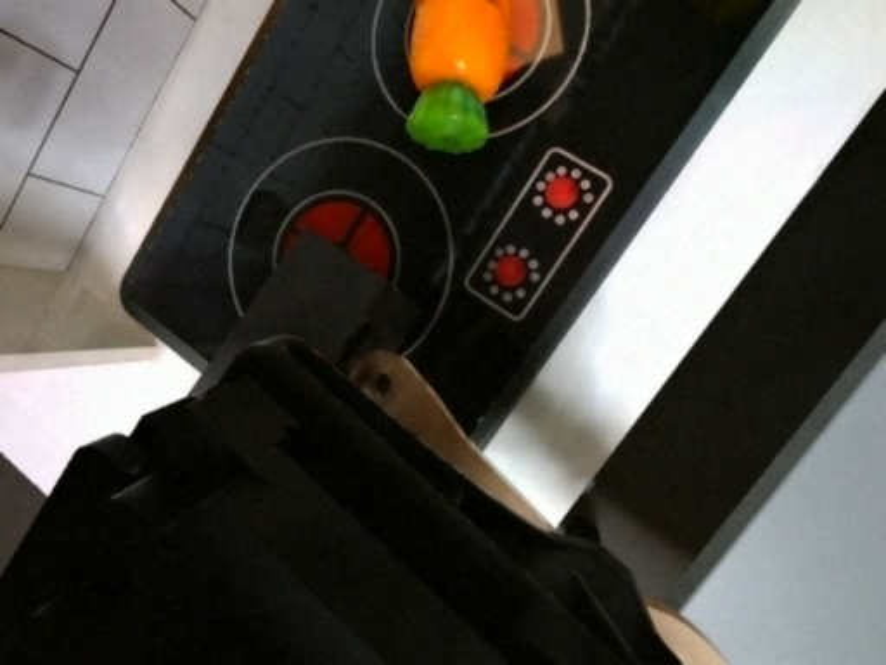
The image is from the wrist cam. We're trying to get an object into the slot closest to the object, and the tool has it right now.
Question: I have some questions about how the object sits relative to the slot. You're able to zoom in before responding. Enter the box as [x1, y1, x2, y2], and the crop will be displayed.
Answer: [310, 270, 590, 550]
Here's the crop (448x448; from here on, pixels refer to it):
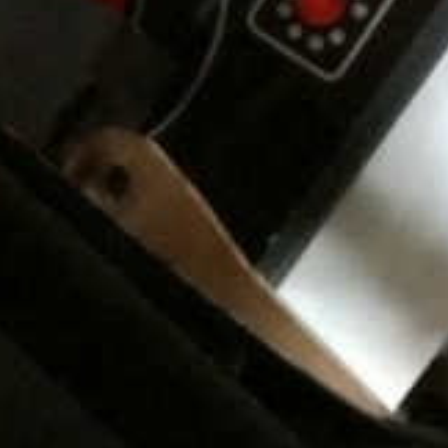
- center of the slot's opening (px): [64, 131]
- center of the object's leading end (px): [83, 144]
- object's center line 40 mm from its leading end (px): [220, 296]
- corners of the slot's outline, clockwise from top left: [88, 84], [101, 89], [41, 175], [25, 175]
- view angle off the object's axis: 73°
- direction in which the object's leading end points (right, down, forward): [-0.68, -0.70, 0.22]
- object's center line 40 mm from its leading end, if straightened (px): [247, 264]
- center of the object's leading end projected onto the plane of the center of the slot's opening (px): [64, 130]

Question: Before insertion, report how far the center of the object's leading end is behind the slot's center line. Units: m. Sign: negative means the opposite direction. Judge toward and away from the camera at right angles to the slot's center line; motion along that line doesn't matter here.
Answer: -0.0004

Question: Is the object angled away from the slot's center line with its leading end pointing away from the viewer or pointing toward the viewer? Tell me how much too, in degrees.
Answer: away, 1°

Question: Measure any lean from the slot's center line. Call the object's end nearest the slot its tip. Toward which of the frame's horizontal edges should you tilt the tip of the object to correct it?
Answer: Toward the bottom edge

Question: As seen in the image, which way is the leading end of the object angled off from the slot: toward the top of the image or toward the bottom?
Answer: top
